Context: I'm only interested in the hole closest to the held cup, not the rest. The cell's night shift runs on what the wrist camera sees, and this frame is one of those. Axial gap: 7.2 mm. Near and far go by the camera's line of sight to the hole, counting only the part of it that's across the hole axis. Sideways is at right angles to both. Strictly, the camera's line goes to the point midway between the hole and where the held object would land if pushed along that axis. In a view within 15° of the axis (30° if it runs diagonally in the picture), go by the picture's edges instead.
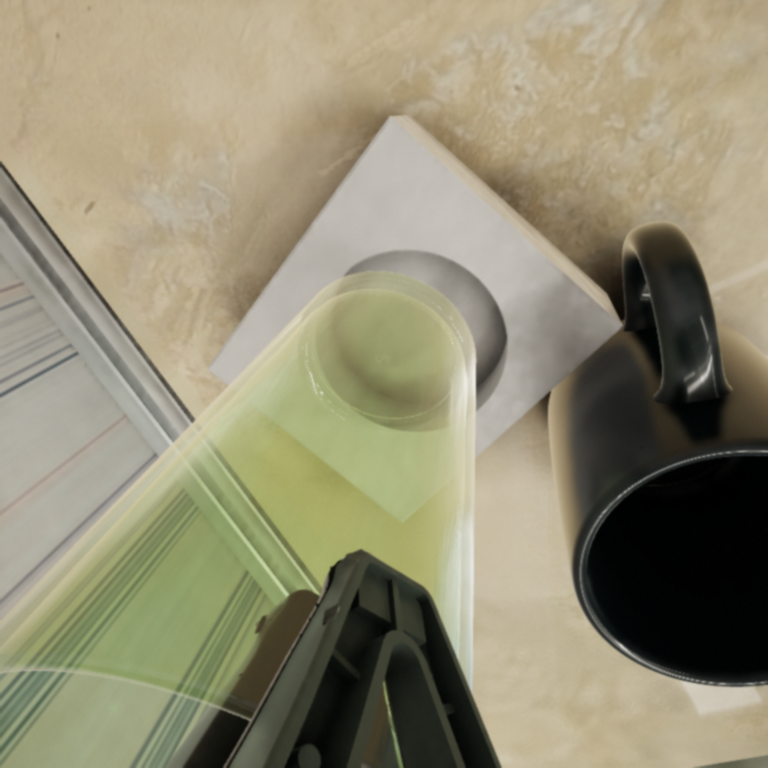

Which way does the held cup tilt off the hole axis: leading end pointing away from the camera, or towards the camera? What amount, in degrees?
towards, 8°
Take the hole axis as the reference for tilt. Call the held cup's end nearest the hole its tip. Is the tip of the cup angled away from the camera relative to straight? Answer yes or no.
no
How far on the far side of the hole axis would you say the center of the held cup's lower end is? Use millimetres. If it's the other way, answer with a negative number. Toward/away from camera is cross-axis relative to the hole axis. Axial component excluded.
3.4
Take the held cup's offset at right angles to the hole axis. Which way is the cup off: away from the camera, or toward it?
away
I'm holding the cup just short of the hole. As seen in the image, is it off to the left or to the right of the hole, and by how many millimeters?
To the left, 6.0 mm
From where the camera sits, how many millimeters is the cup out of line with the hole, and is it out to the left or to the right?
6.0 mm, to the left
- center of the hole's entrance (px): (408, 346)
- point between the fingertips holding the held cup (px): (358, 591)
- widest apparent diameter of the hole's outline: 194 px
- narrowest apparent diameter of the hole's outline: 179 px
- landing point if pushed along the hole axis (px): (389, 347)
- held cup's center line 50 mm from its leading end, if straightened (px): (349, 423)
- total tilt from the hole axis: 8°
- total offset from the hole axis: 6.8 mm
